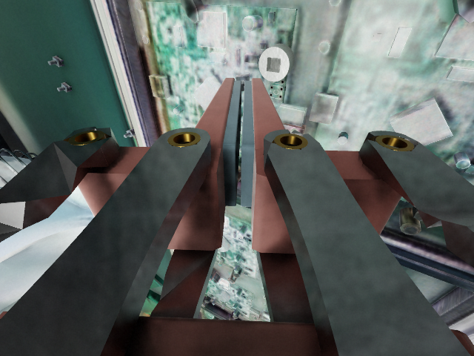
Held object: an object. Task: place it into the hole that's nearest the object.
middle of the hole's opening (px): (273, 65)
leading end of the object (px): (243, 79)
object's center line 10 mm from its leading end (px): (242, 87)
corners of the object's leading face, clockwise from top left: (235, 74), (249, 73), (250, 84), (237, 86)
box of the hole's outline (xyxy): [266, 57, 281, 72]
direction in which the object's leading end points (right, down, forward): [0.04, -0.64, 0.77]
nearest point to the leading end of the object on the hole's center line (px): (255, 77)

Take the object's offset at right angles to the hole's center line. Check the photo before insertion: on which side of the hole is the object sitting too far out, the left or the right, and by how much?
The left, 6.2 mm

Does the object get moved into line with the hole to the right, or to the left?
right

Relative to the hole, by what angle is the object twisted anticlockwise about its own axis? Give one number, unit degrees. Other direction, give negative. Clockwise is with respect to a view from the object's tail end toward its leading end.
7.8

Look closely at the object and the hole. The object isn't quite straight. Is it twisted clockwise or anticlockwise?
anticlockwise

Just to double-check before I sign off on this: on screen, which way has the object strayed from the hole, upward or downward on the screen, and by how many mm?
Downward, 1.7 mm

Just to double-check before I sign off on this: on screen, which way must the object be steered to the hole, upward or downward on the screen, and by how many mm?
Upward, 1.7 mm

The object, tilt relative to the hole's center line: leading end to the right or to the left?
left

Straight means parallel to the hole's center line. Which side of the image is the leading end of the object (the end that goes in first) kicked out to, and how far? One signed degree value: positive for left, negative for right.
23.6°
